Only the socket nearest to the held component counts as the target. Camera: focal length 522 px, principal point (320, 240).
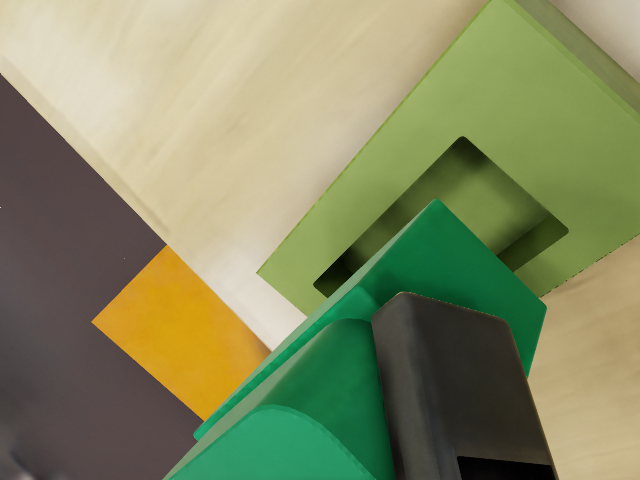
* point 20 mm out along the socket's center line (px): (405, 305)
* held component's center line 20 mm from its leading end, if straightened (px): (368, 387)
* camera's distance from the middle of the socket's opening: 14.4 cm

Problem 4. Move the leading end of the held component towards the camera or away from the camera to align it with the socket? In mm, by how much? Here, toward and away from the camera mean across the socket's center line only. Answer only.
3 mm towards

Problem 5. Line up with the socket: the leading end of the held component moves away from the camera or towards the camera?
towards
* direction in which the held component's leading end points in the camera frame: [0.48, -0.40, 0.78]

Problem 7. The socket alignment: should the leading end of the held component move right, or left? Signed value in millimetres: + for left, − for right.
0

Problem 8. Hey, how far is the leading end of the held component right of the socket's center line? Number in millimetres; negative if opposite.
0

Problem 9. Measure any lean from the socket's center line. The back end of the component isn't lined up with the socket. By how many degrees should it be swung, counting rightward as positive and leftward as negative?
+7°

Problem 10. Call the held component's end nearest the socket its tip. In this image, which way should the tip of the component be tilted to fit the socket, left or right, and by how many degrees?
Left, 7 degrees
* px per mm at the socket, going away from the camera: 3.1
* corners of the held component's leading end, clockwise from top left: (283, 340), (436, 196), (549, 308), (362, 423)

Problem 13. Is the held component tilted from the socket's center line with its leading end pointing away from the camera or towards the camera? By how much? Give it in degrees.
3 degrees away

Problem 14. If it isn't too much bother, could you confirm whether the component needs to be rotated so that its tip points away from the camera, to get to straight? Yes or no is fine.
No
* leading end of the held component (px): (394, 327)
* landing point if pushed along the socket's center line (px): (418, 269)
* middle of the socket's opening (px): (423, 261)
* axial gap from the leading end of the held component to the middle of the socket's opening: 25 mm
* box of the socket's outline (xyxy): [311, 134, 571, 356]
